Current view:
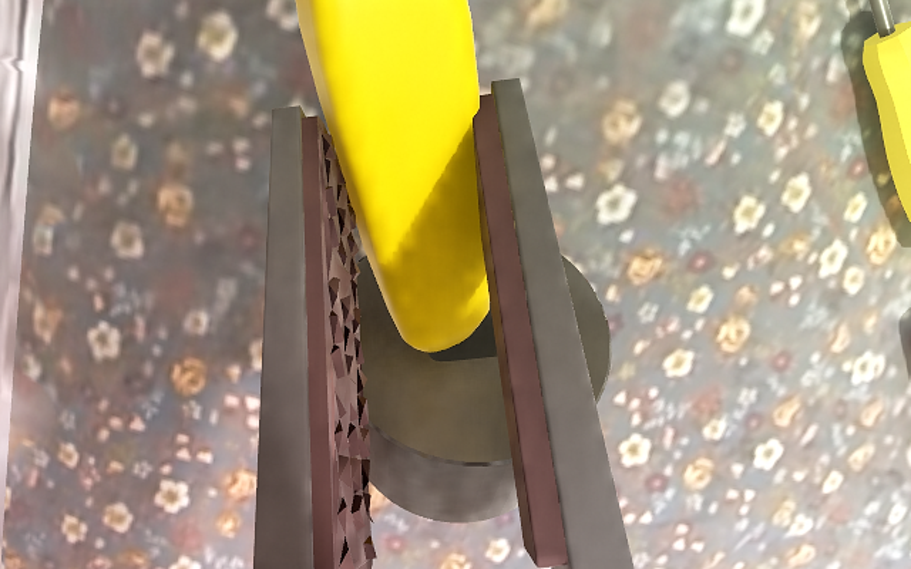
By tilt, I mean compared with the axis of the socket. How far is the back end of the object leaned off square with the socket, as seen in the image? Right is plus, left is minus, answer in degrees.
-9°
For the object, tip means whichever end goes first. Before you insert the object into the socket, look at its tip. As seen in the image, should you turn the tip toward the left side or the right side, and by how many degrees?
The left side, 9 degrees
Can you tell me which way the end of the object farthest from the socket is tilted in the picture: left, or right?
Left
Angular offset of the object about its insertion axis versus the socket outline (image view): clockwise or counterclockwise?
counterclockwise
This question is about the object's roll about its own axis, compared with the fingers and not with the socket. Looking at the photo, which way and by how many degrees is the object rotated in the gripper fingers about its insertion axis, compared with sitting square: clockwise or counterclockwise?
counterclockwise, 20°
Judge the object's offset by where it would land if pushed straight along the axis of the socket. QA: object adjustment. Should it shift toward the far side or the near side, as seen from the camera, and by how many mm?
Far side, 5.8 mm
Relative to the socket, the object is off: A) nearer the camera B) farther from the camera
A
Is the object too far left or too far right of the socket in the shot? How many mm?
Left, 5.9 mm
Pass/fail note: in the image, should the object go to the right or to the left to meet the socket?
To the right
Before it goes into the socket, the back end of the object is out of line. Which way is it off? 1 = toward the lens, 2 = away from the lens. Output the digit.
2
